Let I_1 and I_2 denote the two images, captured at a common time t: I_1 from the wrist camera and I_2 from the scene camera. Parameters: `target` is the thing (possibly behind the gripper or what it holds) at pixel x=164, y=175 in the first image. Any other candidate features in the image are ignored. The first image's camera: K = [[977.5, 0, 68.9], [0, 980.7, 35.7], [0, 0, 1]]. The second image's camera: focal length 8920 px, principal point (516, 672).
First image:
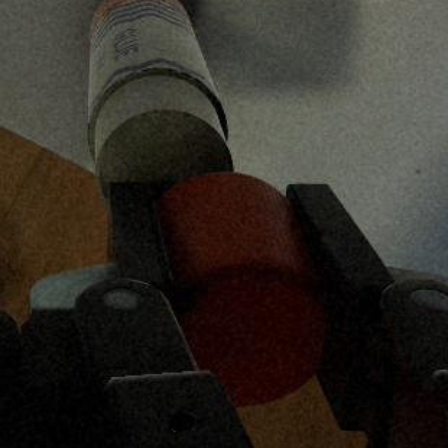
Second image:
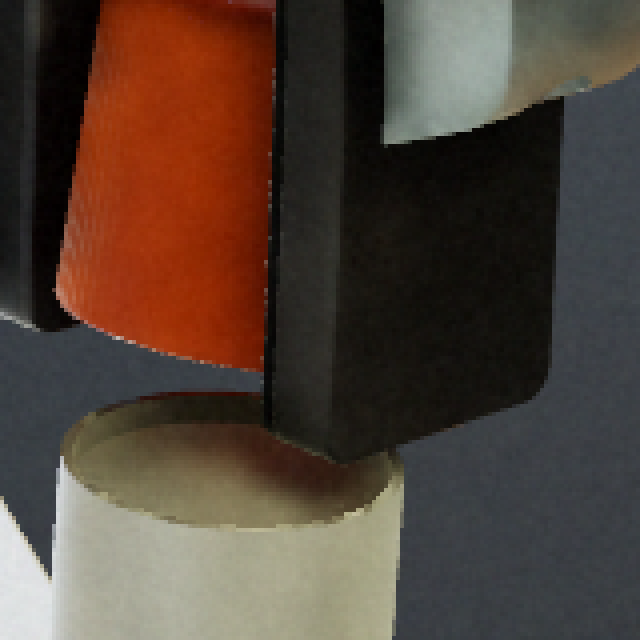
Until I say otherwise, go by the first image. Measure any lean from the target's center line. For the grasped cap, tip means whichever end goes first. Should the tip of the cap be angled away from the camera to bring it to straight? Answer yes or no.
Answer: yes
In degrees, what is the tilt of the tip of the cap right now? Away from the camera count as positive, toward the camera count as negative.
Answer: -10°
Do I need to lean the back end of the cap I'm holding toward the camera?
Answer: Yes.
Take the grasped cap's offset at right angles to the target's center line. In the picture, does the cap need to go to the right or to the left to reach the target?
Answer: It needs to go to the left.
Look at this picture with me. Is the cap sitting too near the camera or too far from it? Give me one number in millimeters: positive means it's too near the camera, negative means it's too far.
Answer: -11.4 mm
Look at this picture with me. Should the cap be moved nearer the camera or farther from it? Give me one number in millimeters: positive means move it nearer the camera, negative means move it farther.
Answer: +11.4 mm
